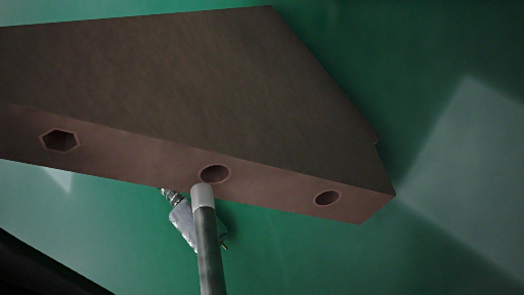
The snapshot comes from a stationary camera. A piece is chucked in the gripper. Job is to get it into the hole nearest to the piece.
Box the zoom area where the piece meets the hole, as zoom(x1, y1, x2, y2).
zoom(140, 145, 290, 295)
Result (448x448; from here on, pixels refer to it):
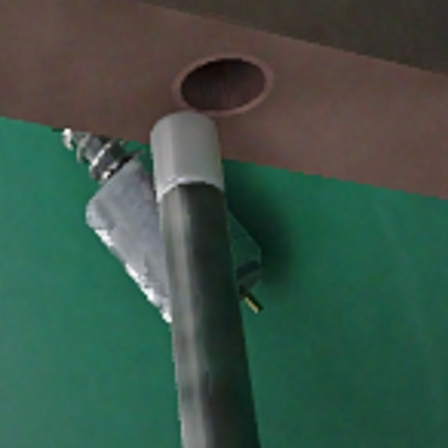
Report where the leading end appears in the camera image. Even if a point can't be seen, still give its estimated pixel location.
[183, 128]
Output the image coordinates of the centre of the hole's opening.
[223, 85]
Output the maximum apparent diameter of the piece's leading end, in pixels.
66
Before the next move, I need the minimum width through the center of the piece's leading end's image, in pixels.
41
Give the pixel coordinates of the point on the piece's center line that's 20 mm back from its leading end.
[201, 278]
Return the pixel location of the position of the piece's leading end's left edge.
[150, 133]
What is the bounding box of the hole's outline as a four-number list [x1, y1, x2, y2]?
[180, 58, 265, 111]
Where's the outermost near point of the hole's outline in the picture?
[219, 59]
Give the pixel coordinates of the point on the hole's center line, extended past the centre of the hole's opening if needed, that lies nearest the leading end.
[226, 104]
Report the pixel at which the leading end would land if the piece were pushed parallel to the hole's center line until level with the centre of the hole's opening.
[180, 109]
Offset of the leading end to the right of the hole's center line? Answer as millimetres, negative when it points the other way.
-5.2
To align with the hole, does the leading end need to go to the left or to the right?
Right
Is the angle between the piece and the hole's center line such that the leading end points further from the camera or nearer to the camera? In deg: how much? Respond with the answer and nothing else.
4° further
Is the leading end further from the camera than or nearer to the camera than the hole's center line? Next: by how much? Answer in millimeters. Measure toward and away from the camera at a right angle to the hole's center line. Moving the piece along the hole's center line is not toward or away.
3.2 mm further
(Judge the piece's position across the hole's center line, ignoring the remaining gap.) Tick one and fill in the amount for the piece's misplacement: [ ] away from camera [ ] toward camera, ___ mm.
Away from camera, 3.2 mm
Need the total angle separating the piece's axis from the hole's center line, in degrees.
4
